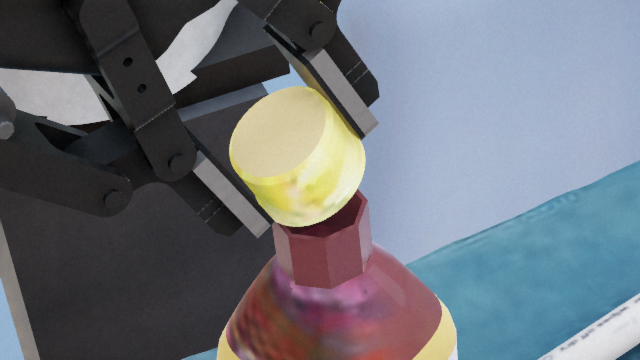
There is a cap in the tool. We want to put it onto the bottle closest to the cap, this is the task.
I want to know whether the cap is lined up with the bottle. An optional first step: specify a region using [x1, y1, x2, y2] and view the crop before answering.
[230, 100, 430, 300]
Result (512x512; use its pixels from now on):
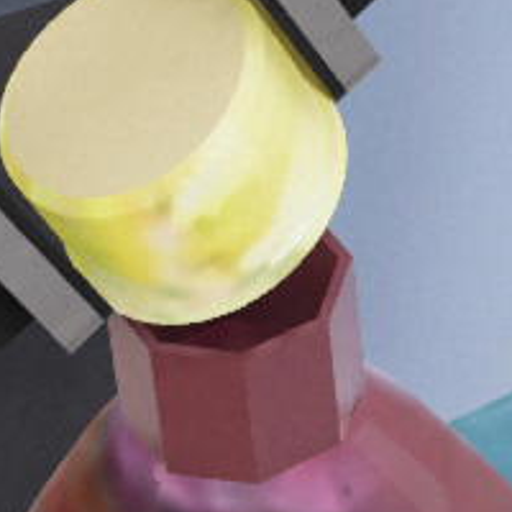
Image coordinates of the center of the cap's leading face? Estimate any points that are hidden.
x=209, y=192
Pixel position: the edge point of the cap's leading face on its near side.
x=234, y=315
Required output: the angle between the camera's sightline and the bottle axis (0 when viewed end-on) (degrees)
46 degrees
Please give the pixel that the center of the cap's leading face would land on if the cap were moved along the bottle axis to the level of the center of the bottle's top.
x=219, y=275
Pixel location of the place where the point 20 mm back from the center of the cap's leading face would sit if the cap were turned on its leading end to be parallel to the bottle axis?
x=193, y=54
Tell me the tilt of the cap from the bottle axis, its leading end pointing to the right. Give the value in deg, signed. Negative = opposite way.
21
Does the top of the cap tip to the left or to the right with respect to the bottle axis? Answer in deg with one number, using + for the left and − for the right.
21
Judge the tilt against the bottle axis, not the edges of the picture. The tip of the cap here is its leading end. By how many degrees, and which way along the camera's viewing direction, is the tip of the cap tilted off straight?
12° away from the camera
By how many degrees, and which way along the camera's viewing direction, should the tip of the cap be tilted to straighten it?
12° toward the camera
